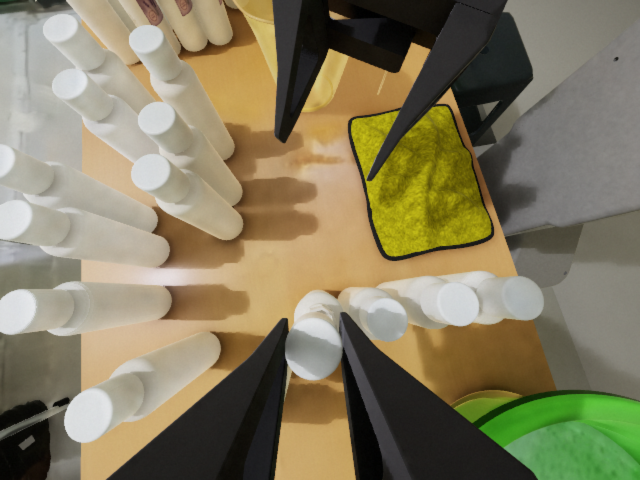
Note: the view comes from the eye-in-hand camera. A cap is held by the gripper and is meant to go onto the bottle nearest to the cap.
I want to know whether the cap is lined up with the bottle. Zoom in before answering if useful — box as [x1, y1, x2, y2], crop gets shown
[280, 290, 380, 390]
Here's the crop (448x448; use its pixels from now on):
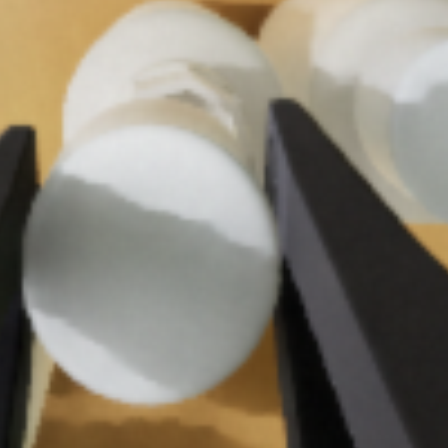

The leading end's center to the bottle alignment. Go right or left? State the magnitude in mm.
right, 3 mm

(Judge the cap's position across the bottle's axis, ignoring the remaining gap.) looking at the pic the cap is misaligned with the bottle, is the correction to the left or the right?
to the right

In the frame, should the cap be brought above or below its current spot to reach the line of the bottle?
Above
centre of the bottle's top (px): (179, 155)
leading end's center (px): (153, 211)
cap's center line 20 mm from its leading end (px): (151, 256)
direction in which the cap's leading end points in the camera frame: [-0.01, 0.20, 0.98]

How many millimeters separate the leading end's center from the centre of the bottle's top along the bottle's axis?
Hard to tell when looking along the axis: about 6 to 21 mm. A side view would settle it.
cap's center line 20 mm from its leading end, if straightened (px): (152, 257)
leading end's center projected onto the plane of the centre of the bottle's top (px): (154, 182)
